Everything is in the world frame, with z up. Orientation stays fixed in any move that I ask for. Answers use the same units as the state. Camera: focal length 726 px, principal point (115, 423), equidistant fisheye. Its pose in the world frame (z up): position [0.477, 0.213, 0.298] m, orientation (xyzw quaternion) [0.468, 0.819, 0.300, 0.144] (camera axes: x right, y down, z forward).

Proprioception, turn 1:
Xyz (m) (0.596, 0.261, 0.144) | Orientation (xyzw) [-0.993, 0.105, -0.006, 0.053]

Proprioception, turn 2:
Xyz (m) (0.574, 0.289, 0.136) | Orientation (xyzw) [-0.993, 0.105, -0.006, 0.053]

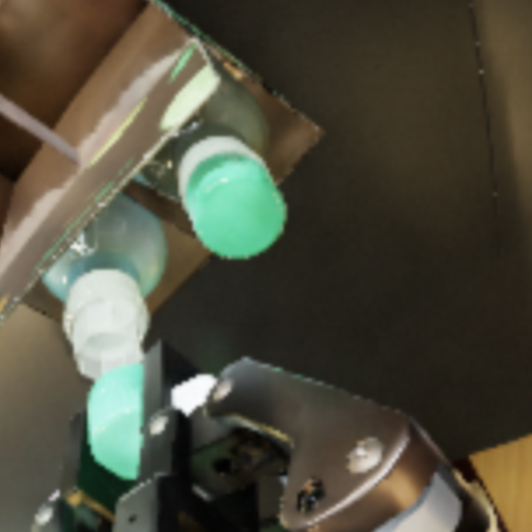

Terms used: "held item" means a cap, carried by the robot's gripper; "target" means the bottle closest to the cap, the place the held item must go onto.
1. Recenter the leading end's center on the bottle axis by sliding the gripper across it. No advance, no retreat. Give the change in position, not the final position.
(-0.001, -0.008, 0.000)
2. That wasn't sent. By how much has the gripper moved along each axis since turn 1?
(-0.022, 0.028, -0.008)
